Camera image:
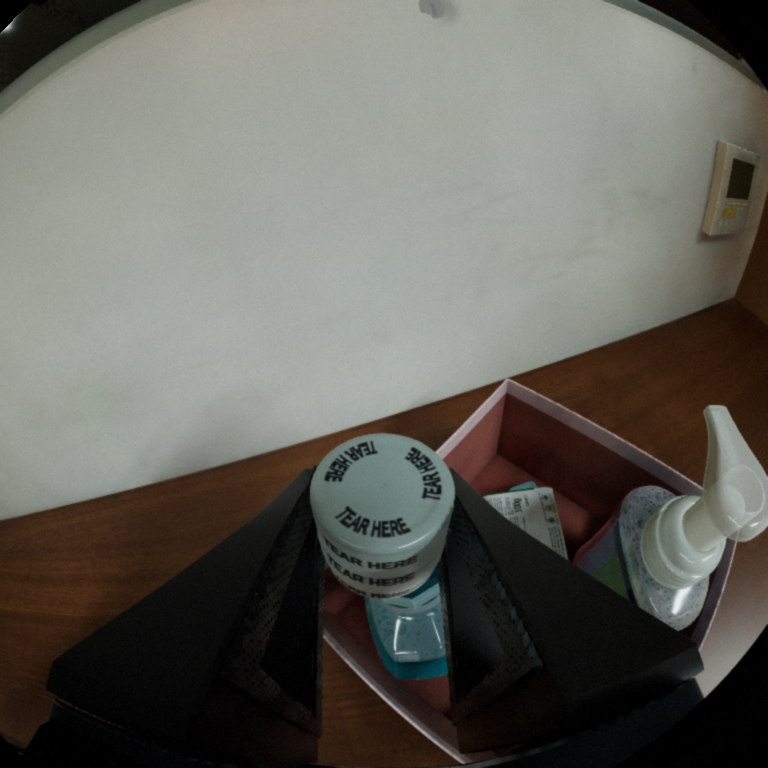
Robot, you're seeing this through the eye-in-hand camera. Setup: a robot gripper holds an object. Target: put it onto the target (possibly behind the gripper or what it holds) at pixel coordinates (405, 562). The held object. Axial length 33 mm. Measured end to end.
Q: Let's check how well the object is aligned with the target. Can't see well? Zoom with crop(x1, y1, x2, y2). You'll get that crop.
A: crop(300, 470, 490, 660)
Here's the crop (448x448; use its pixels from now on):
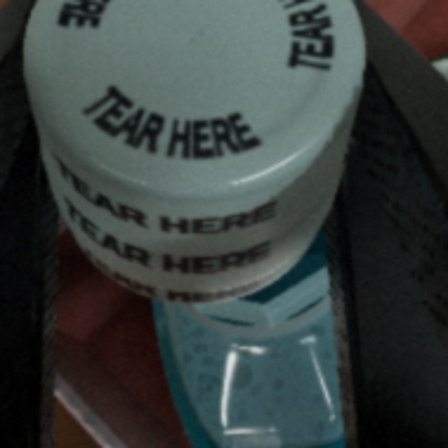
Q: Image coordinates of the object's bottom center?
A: (194, 182)
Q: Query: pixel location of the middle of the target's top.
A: (249, 218)
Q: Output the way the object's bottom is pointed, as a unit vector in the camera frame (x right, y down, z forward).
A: [0.00, 0.77, 0.64]
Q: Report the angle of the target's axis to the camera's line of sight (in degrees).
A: 17°
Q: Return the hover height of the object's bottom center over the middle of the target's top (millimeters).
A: 10 mm
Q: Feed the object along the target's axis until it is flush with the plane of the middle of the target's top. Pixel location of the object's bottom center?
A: (206, 207)
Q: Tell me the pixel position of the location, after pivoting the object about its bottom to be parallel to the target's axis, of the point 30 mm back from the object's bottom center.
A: (145, 77)
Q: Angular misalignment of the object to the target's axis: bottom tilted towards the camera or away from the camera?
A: towards
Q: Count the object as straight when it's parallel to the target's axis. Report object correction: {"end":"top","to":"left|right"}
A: {"end":"top","to":"left"}
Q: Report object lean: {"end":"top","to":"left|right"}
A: {"end":"top","to":"right"}
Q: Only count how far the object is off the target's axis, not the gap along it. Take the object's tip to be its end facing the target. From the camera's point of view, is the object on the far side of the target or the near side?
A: The far side
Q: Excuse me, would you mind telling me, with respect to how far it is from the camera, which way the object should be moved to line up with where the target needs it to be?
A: Nearer the camera
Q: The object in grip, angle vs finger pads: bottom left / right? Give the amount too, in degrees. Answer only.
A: 0°
